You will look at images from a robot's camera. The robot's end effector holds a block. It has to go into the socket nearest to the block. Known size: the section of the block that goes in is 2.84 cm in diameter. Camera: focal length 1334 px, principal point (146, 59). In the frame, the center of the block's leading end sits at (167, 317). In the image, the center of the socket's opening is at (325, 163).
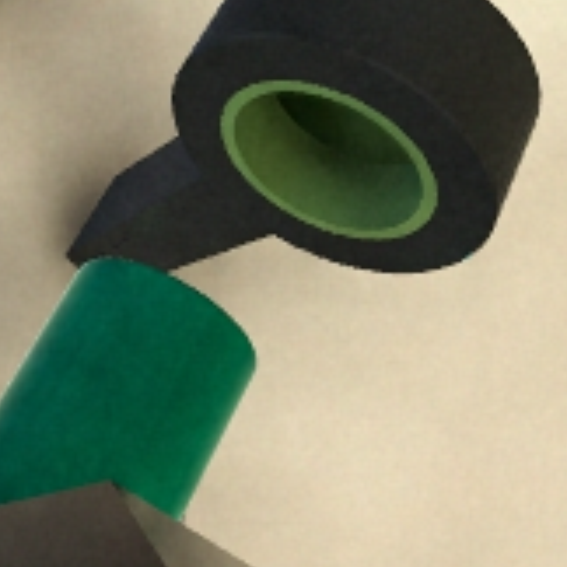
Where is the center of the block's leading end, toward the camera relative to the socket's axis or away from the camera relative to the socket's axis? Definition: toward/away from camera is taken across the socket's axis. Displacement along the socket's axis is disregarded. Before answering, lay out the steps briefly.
Leading end at (167, 317), socket at (325, 163)
Gap along the axis ≈ 27.9 mm
Pushed straight in, it lands at (249, 171)
Its miss has a component of 43.2 px away from the camera
Scale that way ≈ 3.77 px/mm
Offset = 43.2 / 3.77 = 11.5 mm
Answer: Away
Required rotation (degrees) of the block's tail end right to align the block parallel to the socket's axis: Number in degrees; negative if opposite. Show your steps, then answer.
Leading end at (167, 317)
20 mm back along its center line: (98, 441)
If it were straight, that would be at (100, 438)
The difference has a component of 0.7 px left
At about 7.64 px/mm, that's 0.7 / 7.64 = 0.1 mm
Its tail end leans asin(0.1 / 20) = 0° that way
Answer: 0
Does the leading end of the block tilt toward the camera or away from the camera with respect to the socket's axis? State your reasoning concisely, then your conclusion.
Leading end at (167, 317)
20 mm back along its center line: (98, 441)
If it were straight, that would be at (100, 438)
The difference has a component of 3.3 px away from the camera
At about 2.73 px/mm, that's 3.3 / 2.73 = 1.2 mm
Its tail end leans asin(1.2 / 20) = 3° that way, so its leading end points toward the camera
Answer: Toward
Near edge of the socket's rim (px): (356, 110)
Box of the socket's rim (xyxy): [233, 91, 422, 229]
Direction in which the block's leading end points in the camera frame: [0.47, -0.72, 0.52]
